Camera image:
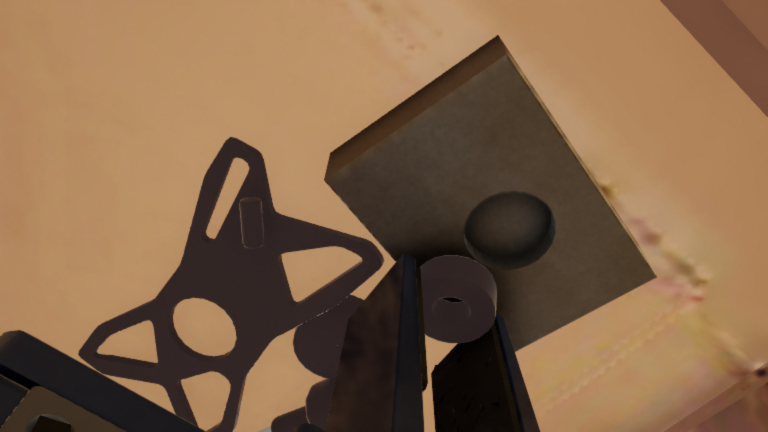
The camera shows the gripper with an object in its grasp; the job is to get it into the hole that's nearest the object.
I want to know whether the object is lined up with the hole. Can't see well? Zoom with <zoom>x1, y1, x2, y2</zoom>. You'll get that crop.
<zoom>280, 92, 620, 432</zoom>
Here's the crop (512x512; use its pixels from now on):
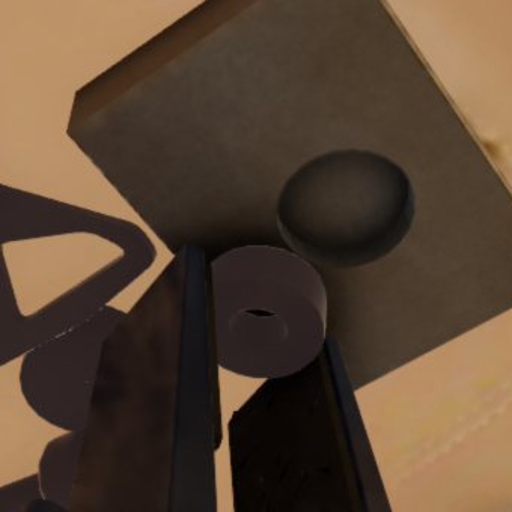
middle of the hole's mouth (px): [345, 210]
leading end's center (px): [262, 294]
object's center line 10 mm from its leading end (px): [257, 332]
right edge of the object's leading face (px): [326, 290]
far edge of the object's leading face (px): [272, 341]
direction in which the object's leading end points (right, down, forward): [0.16, -0.57, 0.81]
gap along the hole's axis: 3.4 mm
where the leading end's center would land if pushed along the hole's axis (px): [261, 283]
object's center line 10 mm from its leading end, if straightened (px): [265, 328]

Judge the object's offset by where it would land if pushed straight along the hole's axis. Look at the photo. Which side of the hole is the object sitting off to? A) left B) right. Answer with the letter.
A

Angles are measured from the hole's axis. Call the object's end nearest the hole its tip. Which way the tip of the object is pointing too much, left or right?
It points too much to the right.

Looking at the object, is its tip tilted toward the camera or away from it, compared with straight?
toward

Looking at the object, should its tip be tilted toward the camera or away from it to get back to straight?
away

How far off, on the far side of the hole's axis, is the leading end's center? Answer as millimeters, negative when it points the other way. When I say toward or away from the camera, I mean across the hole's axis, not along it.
12.5

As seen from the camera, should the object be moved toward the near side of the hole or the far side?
near
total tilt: 9 degrees
